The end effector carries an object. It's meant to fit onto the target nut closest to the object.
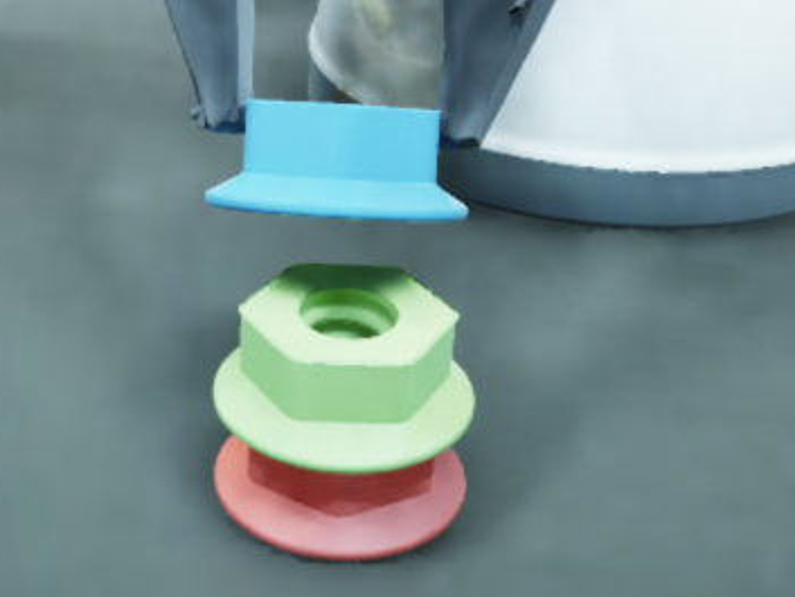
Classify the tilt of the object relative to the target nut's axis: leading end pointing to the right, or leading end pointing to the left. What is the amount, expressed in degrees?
0.0°

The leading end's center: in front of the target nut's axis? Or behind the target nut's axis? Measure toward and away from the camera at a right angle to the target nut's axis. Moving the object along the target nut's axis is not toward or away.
behind

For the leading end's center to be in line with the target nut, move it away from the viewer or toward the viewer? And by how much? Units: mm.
12.8 mm toward

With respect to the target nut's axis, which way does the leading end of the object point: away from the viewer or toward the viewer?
toward

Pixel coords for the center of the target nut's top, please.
(348, 310)

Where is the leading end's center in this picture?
(335, 211)

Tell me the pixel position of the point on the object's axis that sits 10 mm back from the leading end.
(340, 133)

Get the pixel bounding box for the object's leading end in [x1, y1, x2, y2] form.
[204, 202, 466, 222]

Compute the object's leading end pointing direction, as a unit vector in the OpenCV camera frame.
[-0.06, 0.98, 0.20]

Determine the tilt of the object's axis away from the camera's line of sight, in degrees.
87.0

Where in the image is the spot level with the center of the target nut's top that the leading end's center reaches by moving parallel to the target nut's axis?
(332, 262)

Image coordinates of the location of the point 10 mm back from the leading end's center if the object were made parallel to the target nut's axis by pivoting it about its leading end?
(339, 140)
